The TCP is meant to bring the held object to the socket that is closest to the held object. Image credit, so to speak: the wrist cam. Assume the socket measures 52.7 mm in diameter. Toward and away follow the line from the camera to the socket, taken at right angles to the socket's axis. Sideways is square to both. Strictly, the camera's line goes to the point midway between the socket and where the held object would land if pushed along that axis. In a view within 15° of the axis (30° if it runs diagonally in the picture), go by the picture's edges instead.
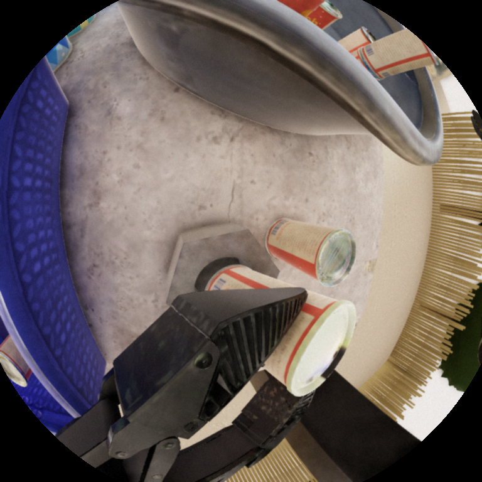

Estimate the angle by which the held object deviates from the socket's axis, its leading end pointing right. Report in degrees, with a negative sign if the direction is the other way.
-12.7
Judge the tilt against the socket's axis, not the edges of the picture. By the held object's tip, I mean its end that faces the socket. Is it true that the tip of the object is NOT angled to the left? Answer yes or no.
no
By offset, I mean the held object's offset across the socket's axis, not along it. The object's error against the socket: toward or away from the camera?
Away
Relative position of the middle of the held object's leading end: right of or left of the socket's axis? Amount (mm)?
0.9 mm right
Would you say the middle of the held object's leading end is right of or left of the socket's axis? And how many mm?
0.9 mm right
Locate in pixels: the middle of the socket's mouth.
(226, 288)
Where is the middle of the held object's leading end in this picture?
(233, 295)
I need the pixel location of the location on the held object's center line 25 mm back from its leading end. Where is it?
(251, 307)
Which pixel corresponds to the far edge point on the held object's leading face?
(246, 315)
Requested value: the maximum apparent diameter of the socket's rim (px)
64
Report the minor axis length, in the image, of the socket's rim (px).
55
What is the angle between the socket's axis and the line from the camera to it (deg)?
30.8
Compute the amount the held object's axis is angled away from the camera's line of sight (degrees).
36.9
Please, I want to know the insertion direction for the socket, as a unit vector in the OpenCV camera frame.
[-0.35, -0.20, 0.91]
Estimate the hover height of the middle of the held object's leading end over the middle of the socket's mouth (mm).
7.8
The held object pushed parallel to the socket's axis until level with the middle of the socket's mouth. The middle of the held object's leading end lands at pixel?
(230, 291)
